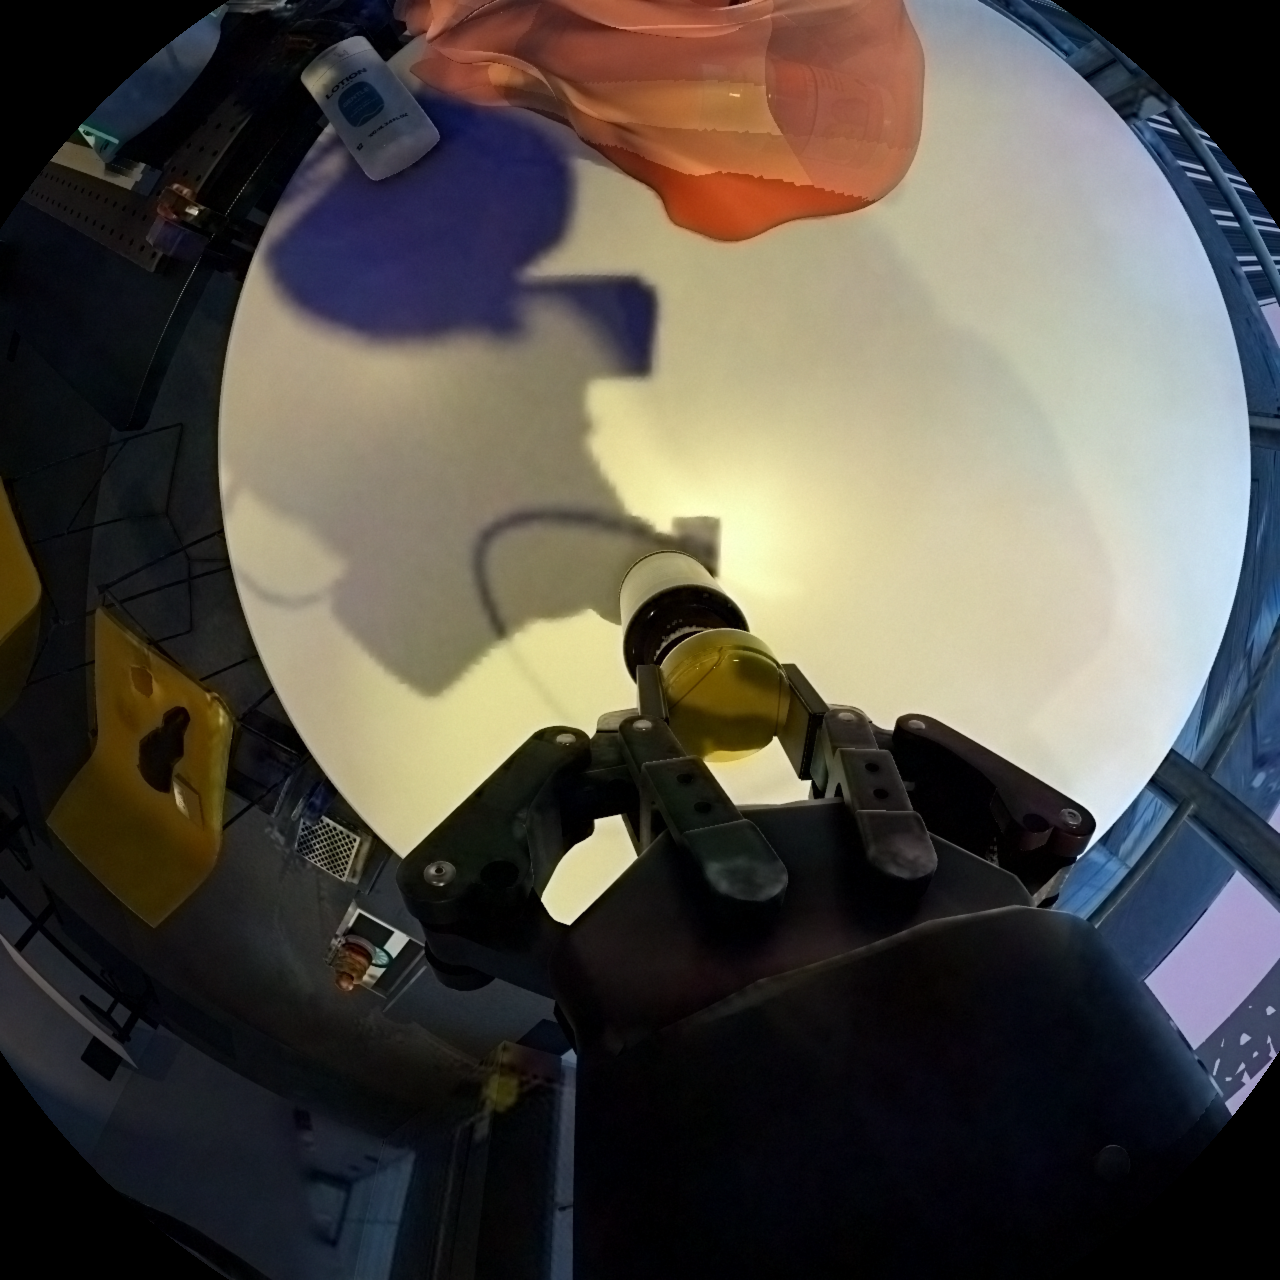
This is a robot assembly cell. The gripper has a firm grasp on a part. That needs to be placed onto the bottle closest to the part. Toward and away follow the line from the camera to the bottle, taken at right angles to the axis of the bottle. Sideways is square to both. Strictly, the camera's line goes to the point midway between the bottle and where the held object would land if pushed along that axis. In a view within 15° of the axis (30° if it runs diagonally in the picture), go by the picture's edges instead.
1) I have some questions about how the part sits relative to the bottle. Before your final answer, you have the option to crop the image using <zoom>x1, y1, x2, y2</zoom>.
<zoom>600, 590, 800, 790</zoom>
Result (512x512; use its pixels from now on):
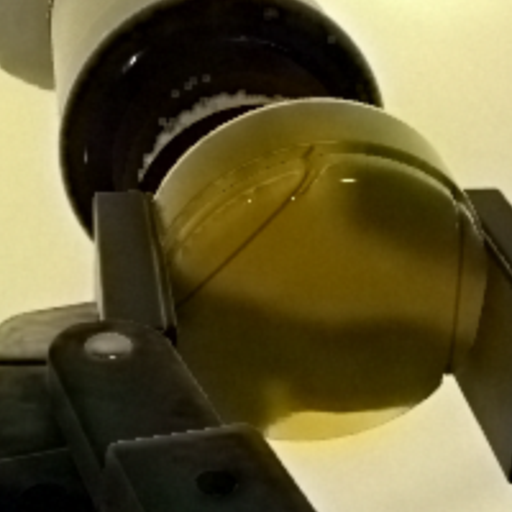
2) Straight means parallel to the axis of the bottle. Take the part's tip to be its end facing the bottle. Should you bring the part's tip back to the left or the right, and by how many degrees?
The left, 3°
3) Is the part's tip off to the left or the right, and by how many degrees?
The right, 3°
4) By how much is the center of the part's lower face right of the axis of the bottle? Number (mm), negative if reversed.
4.8
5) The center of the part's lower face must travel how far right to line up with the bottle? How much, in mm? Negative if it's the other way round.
-4.8
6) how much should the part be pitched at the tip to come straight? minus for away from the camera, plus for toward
-9°
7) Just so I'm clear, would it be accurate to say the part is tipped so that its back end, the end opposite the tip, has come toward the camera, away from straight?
No
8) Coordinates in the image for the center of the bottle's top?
(255, 222)
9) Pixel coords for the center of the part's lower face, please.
(303, 241)
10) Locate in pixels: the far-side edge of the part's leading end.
(349, 354)
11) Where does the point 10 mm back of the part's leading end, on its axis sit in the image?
(318, 288)
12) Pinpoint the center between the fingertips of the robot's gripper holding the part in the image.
(294, 260)
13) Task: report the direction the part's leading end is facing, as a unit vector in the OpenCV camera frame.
[-0.05, -0.49, 0.87]
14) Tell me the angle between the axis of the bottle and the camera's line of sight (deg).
26
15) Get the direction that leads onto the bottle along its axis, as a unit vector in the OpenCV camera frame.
[-0.05, -0.34, 0.94]
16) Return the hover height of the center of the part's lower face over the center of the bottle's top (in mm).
10.8
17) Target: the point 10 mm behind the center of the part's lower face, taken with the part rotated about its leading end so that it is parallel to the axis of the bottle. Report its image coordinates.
(319, 276)
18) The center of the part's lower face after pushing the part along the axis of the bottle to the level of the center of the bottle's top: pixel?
(288, 207)
